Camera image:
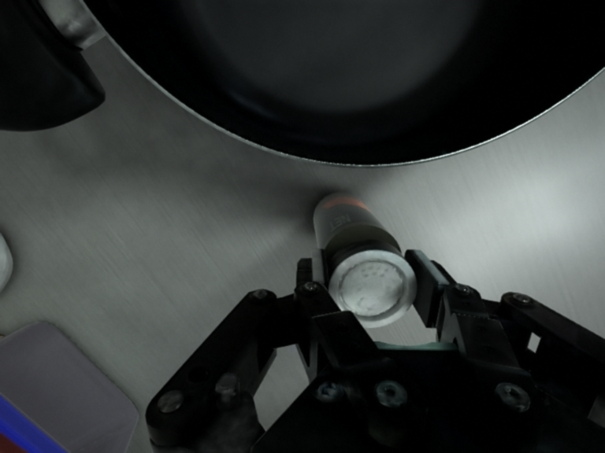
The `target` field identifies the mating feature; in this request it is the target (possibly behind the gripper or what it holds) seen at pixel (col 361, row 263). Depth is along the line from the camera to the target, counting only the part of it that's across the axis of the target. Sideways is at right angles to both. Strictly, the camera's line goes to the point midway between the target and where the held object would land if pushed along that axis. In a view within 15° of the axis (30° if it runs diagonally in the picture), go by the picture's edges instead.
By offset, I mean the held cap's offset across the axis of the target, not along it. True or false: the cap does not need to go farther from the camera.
True
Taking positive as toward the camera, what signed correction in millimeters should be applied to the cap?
+5.3 mm
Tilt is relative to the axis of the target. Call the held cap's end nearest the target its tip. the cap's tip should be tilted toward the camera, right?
no
